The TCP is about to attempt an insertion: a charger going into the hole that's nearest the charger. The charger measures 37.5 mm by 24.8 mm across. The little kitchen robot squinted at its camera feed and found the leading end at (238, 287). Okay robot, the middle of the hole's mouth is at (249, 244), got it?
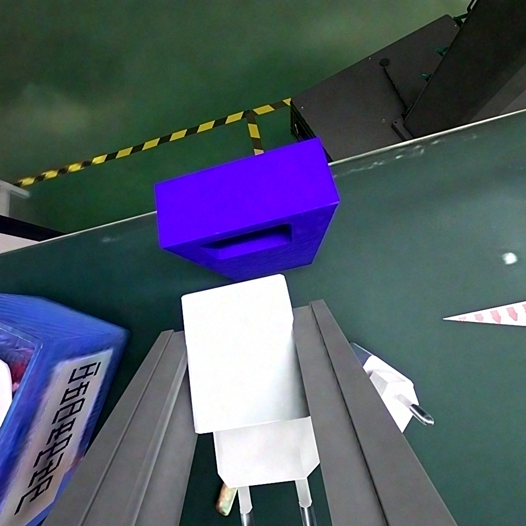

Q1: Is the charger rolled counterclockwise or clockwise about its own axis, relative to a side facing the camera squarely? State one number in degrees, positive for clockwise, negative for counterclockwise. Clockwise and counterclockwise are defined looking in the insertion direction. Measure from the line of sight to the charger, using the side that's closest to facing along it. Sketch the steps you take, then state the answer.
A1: Across its leading end, its midline runs from (194, 297) to (284, 277)
Square to the camera, that would run from (190, 296) to (283, 279)
So it's rolled about 14° counterclockwise
Answer: -14
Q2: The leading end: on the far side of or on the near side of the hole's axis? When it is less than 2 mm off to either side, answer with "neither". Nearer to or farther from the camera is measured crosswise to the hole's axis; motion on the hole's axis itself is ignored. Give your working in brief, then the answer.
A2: Leading end at (238, 287), hole at (249, 244)
Gap along the axis ≈ 18.7 mm
Pushed straight in, it lands at (230, 244)
Its miss has a component of 3.2 px to the near side
Scale that way ≈ 0.78 px/mm
Offset = 3.2 / 0.78 = 4.1 mm
Answer: Near side
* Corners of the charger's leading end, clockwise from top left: (177, 295), (282, 272), (285, 281), (207, 298)
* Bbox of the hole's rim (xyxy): [196, 222, 292, 260]
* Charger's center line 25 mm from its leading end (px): (249, 353)
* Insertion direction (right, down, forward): [-0.20, -0.95, 0.23]
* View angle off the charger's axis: 82°
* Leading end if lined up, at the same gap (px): (257, 285)
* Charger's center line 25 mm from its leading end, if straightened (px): (250, 353)
